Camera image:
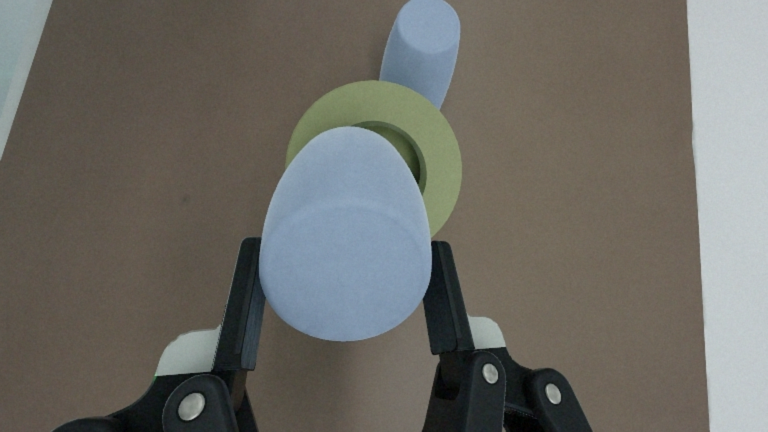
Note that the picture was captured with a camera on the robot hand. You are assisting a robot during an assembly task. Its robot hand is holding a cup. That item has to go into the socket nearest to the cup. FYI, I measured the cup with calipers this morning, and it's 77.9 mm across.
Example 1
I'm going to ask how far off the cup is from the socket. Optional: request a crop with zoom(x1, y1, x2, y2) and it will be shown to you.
zoom(250, 80, 500, 330)
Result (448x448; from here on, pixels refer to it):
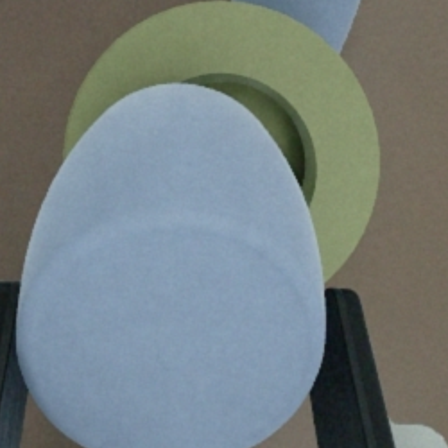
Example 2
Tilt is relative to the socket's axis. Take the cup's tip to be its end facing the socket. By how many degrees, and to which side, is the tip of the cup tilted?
6° to the left
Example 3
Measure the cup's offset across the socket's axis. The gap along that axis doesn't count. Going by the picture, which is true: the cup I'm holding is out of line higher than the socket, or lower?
lower
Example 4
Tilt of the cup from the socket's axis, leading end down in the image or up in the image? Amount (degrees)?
Up, 8 degrees
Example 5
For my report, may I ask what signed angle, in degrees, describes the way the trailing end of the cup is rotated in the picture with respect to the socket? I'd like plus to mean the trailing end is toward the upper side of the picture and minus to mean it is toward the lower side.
-8°
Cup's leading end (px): (181, 191)
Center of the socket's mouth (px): (221, 173)
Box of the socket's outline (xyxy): [126, 73, 316, 265]
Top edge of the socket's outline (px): (220, 73)
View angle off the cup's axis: 16 degrees
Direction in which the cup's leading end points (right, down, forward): [-0.11, -0.38, 0.92]
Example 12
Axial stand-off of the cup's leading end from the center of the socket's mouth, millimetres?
Can't tell exactly from nearly end-on: about 13 to 33 mm. A look from the side would settle it.
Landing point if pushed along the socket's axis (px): (186, 185)
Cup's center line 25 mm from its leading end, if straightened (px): (172, 201)
